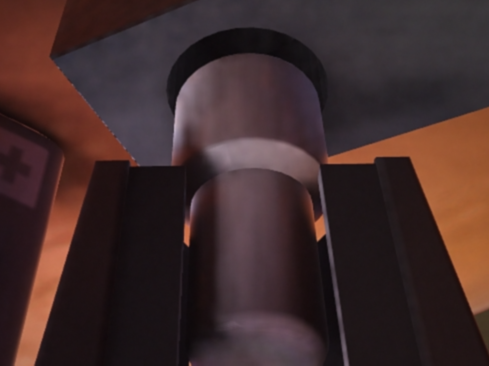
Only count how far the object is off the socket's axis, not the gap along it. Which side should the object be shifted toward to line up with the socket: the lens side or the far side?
the lens side
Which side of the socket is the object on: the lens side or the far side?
the far side
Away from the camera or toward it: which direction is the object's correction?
Toward the camera.
